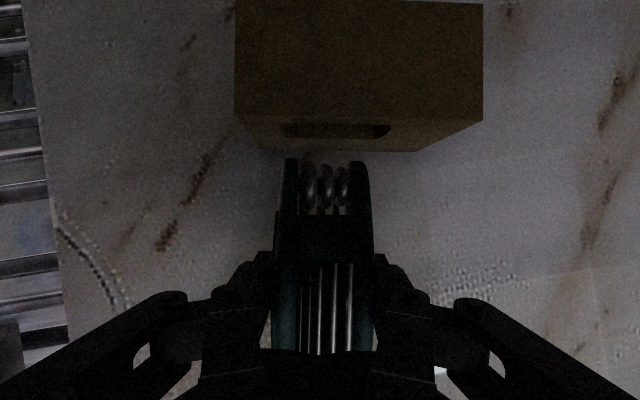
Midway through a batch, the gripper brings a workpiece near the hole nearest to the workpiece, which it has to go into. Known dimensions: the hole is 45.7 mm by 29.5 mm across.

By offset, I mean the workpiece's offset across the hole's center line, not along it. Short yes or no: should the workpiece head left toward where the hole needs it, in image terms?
No
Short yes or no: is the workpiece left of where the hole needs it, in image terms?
Yes
